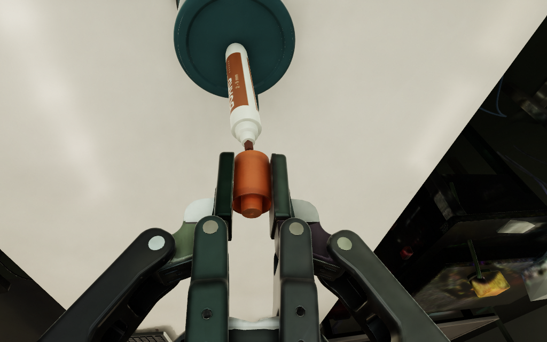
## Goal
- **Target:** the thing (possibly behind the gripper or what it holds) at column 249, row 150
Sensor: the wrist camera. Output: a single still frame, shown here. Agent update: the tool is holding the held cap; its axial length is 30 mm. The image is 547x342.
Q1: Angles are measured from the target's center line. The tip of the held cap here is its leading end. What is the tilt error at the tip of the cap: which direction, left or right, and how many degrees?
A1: Right, 6°
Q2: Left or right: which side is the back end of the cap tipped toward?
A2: Left
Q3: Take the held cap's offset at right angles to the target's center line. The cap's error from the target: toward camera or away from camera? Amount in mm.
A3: Toward camera, 3.4 mm.
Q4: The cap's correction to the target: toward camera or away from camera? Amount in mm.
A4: Away from camera, 3.4 mm.
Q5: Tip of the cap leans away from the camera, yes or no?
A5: No
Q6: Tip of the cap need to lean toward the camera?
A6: No
